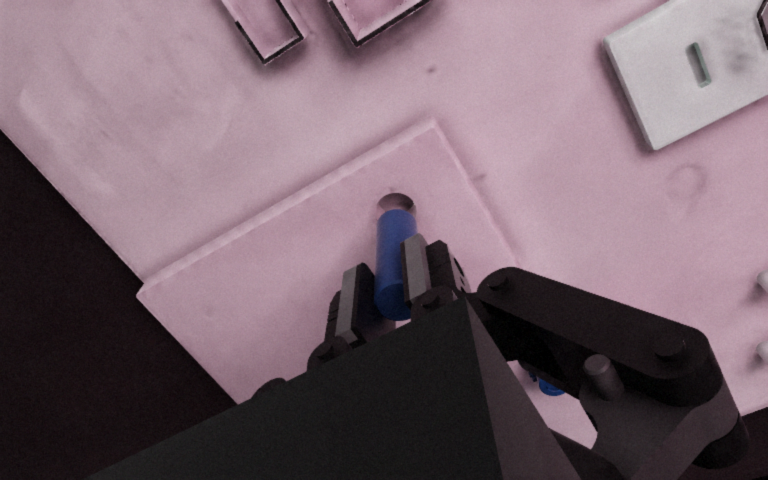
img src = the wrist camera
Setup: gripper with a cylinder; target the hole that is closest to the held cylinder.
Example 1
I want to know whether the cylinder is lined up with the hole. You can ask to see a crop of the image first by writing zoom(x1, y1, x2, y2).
zoom(310, 160, 480, 330)
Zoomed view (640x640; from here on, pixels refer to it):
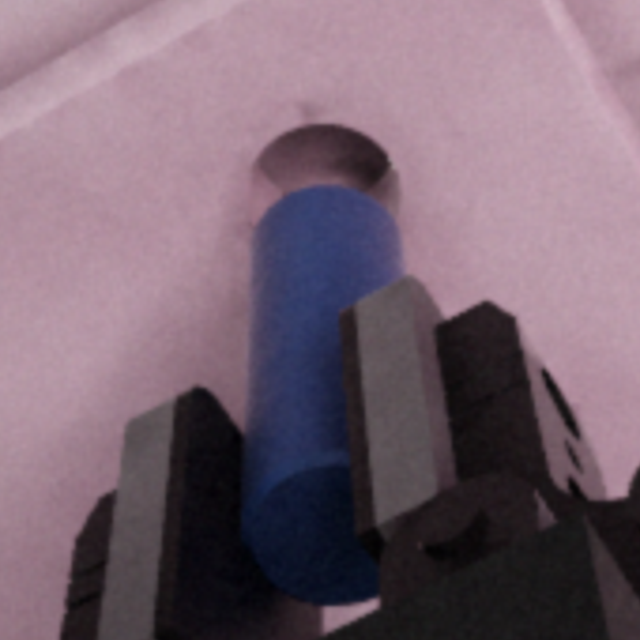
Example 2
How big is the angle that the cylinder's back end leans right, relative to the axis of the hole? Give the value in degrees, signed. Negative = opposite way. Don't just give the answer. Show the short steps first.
Leading end at (326, 250)
30 mm back along its center line: (331, 412)
If it were straight, that would be at (324, 408)
The difference has a component of 7.6 px right
At about 11.36 px/mm, that's 7.6 / 11.36 = 0.7 mm
Its back end leans asin(0.7 / 30) = 1° that way, so its leading end points left
Answer: +1
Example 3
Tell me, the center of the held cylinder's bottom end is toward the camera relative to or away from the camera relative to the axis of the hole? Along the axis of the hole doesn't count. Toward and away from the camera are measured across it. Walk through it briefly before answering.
Leading end at (326, 250), hole at (323, 195)
Gap along the axis ≈ 16.2 mm
Pushed straight in, it lands at (327, 179)
Its miss has a component of 15.6 px toward the camera
Scale that way ≈ 8.53 px/mm
Offset = 15.6 / 8.53 = 1.8 mm
Answer: Toward
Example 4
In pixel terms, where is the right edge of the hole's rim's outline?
(400, 196)
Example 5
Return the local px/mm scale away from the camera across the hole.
8.5
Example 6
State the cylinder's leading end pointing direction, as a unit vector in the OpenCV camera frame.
[0.00, -0.49, 0.87]
